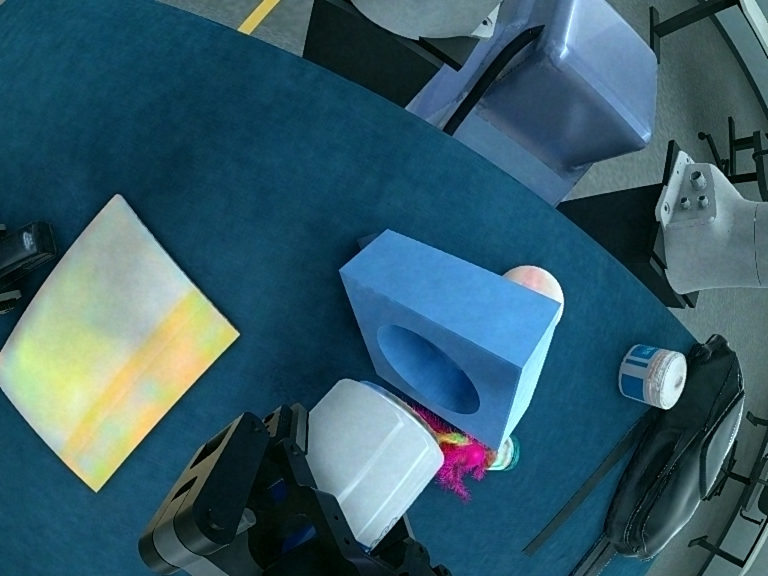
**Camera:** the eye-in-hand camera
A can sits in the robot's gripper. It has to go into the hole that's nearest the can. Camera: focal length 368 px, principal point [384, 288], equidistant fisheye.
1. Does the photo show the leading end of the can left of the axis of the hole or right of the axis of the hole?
Right
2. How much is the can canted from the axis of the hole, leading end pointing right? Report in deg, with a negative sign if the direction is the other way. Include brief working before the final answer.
Leading end at [398, 413]
30 mm back along its center line: [359, 458]
If it were straight, that would be at [358, 457]
The difference has a component of 1.8 px right
At about 2.07 px/mm, that's 1.8 / 2.07 = 0.9 mm
Its rear end leans asin(0.9 / 30) = 2° that way, so its leading end points left
Final answer: -2
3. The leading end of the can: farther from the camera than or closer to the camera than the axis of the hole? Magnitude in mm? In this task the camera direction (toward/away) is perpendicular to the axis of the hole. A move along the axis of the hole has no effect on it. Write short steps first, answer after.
Leading end at [398, 413], hole at [425, 372]
Gap along the axis ≈ 30.2 mm
Pushed straight in, it lands at [435, 370]
Its miss has a component of 7.1 px closer to the camera
Scale that way ≈ 0.67 px/mm
Offset = 7.1 / 0.67 = 10.6 mm
Final answer: 10.6 mm closer
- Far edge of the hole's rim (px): [413, 387]
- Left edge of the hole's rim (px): [377, 331]
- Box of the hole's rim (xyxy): [376, 324, 480, 414]
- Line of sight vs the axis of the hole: 69°
